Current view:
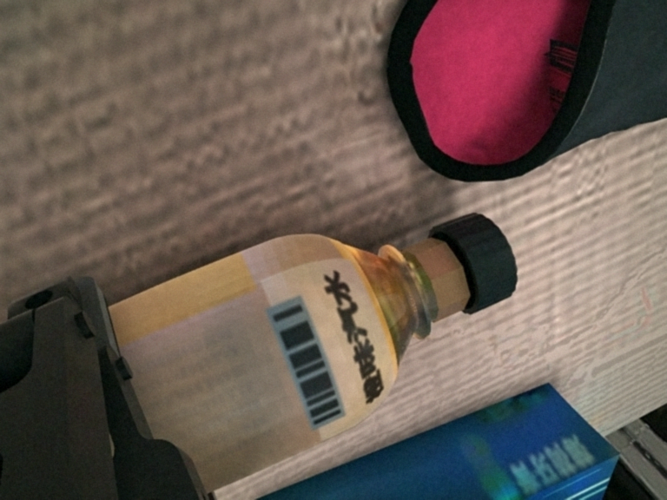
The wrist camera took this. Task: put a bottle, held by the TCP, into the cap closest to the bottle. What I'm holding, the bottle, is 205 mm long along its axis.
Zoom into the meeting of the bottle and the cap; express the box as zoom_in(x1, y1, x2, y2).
zoom_in(180, 40, 540, 400)
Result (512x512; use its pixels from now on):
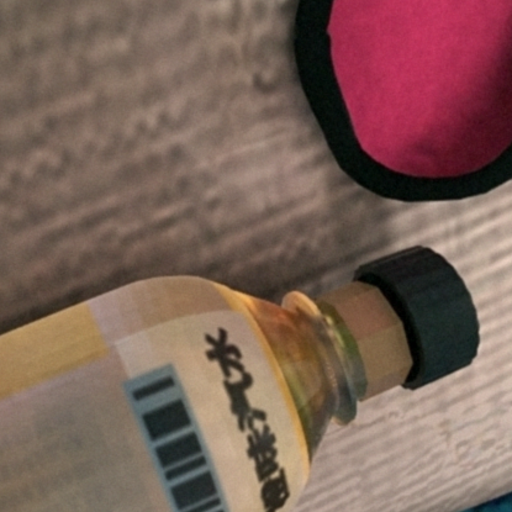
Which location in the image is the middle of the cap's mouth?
(385, 327)
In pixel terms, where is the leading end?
(379, 331)
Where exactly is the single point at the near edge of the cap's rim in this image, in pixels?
(409, 317)
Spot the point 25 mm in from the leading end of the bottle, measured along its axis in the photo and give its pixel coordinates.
(286, 371)
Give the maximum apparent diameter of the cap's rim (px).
119
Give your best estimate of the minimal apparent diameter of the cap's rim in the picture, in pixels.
46
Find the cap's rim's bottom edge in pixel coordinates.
(410, 382)
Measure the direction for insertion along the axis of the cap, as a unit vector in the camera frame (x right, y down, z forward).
[0.92, -0.35, 0.19]
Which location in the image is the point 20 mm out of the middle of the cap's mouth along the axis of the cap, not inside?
(309, 358)
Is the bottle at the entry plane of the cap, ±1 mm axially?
yes
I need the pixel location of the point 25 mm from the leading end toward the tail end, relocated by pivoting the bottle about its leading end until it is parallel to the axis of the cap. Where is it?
(284, 369)
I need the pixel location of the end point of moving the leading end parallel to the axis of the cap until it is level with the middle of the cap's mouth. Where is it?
(383, 330)
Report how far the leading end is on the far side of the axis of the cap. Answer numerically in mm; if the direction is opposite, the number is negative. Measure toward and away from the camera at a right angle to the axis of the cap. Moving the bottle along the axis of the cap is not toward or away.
2.4
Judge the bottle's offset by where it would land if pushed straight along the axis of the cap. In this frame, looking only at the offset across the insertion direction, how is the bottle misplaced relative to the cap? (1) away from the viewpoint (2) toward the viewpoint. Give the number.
1
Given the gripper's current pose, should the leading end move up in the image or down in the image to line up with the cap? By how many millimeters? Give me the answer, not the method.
0.4 mm up
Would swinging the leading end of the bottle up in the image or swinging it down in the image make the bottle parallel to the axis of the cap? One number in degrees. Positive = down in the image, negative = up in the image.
1.1
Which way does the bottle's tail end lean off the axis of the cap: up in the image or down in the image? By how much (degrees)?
1.1° down
